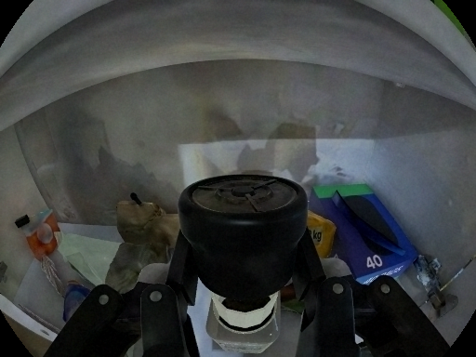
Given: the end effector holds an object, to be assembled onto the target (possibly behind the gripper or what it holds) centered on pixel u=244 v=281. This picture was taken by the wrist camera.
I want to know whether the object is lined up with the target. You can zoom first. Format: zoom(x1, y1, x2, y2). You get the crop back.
zoom(110, 110, 340, 340)
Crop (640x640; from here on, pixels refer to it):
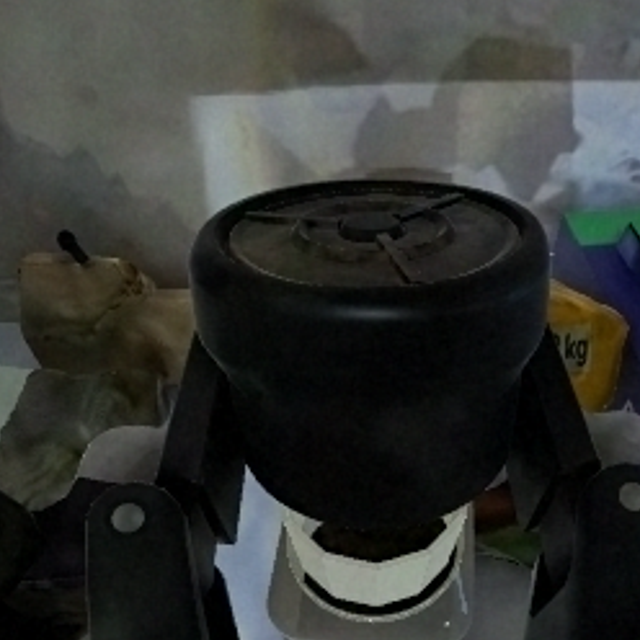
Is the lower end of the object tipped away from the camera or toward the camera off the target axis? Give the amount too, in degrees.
Toward, 17 deg
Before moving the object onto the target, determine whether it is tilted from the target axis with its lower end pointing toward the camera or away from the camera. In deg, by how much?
Toward, 17 deg
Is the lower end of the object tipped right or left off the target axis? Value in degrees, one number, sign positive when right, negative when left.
1
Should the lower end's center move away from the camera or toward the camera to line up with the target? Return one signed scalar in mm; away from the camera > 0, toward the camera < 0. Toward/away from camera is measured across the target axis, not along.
0.8
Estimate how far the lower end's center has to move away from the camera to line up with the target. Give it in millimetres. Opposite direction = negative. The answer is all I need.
0.8
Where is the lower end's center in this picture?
(376, 428)
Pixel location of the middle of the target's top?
(373, 477)
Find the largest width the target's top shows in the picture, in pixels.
198 px
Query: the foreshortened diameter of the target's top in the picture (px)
167 px
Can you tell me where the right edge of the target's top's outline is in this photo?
(472, 473)
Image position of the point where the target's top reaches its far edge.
(373, 399)
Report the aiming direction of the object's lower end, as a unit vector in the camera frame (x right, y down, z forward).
[0.03, 0.96, 0.26]
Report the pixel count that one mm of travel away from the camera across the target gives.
4.1
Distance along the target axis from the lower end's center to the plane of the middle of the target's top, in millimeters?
21.7 mm
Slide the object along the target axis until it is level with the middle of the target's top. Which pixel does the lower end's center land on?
(376, 480)
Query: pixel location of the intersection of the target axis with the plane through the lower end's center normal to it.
(373, 424)
